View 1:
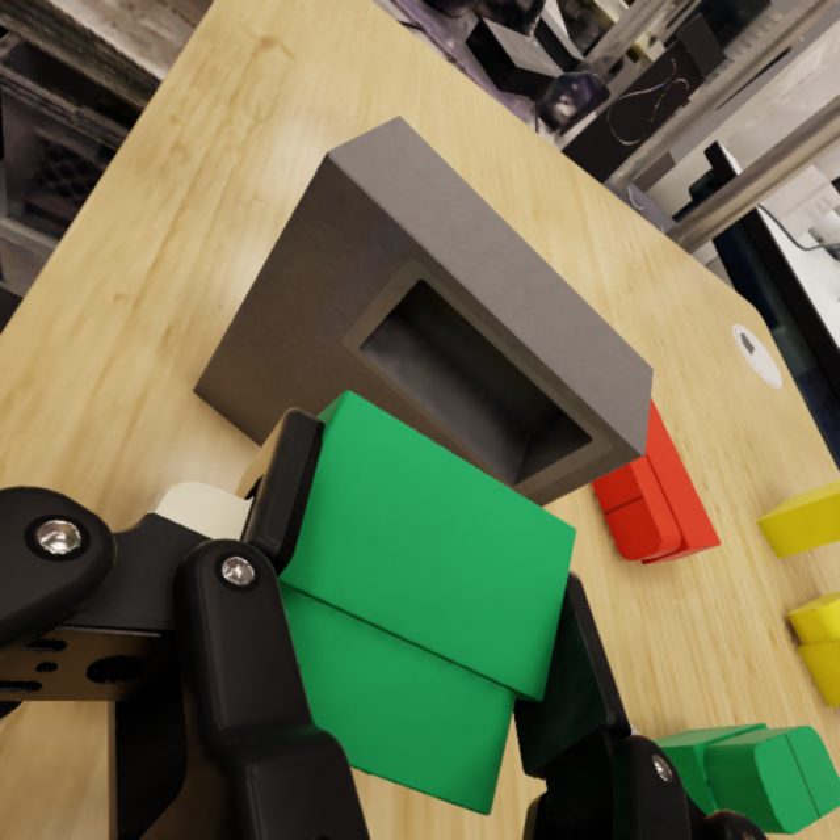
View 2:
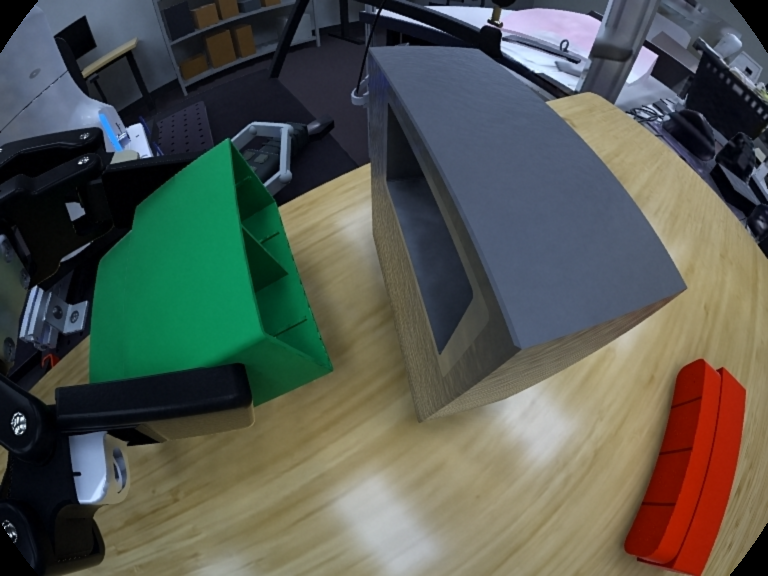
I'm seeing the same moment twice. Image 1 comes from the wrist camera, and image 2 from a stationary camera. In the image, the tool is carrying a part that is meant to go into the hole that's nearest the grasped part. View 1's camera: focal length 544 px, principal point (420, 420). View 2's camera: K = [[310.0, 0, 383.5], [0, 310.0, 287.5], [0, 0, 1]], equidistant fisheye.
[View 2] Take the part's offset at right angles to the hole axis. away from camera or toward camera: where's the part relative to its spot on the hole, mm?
toward camera, 2.0 mm

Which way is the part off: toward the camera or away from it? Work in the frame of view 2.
Toward the camera, 2.0 mm.

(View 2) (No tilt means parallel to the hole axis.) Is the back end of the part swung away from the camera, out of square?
Yes

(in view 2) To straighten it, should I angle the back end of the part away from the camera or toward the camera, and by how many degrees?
Toward the camera, 2.3 degrees

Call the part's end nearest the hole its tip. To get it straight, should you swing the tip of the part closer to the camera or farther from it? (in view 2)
farther

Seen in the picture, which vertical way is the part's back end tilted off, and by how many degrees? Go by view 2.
Down, 18.1°

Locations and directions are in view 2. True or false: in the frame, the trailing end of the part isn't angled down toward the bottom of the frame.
False
